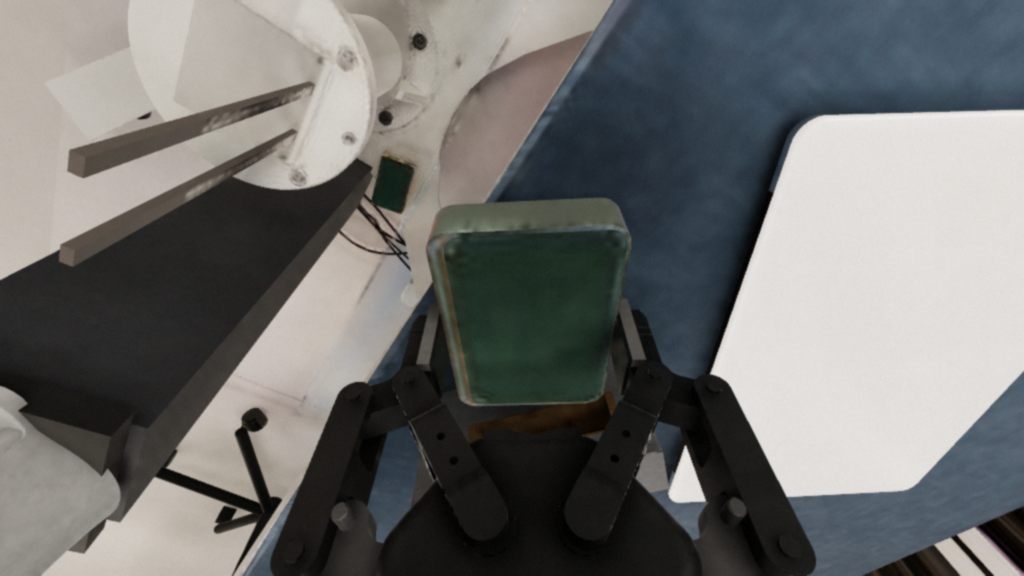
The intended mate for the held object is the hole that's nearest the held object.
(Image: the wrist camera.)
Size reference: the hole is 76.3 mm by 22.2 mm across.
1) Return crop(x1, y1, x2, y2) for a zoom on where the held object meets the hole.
crop(300, 210, 630, 540)
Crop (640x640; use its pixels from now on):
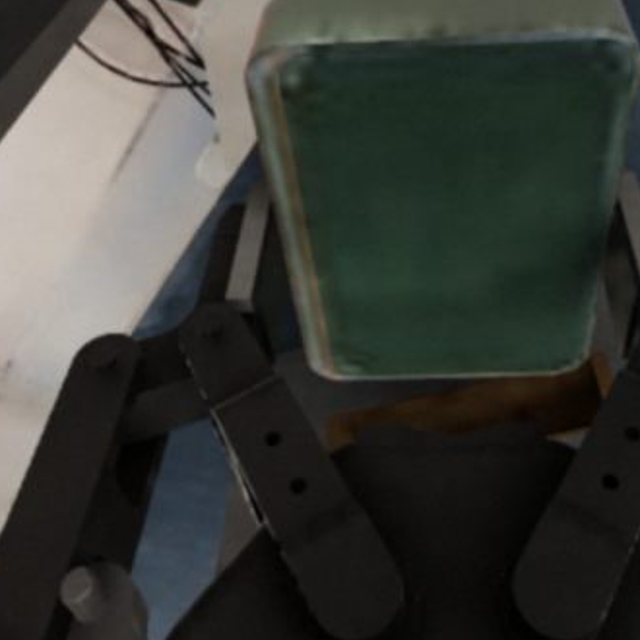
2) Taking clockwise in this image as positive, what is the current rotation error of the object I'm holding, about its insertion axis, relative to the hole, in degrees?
+4°
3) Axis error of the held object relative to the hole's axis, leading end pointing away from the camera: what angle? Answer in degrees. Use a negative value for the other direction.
12
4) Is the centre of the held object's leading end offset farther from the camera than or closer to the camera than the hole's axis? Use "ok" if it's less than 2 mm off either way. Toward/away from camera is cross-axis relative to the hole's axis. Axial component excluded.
farther
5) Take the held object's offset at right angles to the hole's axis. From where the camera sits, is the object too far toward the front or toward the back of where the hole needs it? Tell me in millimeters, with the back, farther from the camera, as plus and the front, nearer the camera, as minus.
+9.5 mm
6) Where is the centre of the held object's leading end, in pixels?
(446, 347)
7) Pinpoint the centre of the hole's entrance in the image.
(466, 419)
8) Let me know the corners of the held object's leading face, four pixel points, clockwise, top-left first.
(332, 321), (558, 315), (569, 376), (327, 382)
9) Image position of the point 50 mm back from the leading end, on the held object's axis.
(443, 225)
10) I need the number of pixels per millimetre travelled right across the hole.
3.6
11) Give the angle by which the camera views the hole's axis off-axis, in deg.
39°
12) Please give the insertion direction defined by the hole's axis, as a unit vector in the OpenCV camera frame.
[0.30, 0.80, 0.53]
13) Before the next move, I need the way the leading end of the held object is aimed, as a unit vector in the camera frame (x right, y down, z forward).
[0.04, 0.75, 0.66]
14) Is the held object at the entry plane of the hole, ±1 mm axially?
no
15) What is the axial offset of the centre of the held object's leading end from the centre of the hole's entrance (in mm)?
19.2 mm
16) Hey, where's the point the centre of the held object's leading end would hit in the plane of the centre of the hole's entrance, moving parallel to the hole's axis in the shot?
(464, 391)
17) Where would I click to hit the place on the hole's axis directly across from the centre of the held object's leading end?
(448, 375)
